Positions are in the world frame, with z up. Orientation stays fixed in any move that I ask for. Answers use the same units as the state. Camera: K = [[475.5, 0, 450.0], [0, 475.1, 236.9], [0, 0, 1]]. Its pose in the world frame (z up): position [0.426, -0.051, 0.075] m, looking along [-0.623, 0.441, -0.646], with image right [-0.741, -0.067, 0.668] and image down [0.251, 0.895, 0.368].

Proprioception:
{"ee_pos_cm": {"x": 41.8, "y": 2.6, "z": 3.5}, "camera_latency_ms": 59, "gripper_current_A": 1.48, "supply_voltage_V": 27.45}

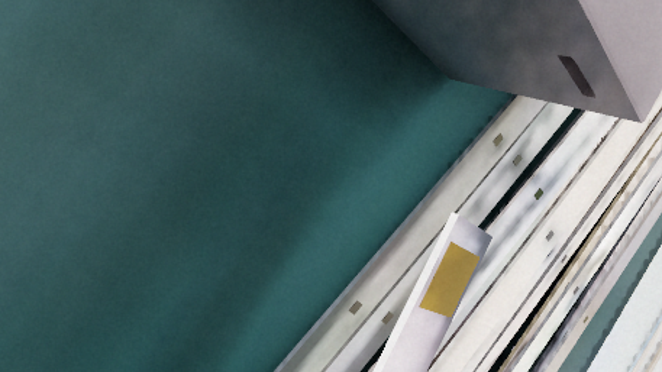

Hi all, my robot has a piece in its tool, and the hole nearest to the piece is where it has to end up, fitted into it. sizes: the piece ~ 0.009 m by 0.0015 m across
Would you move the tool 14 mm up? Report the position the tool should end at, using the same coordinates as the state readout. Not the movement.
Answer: {"x": 41.8, "y": 2.6, "z": 4.9}

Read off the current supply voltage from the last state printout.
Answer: 27.45 V

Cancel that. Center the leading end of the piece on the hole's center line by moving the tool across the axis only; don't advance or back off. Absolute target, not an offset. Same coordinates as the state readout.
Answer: {"x": 41.6, "y": 2.8, "z": 3.6}
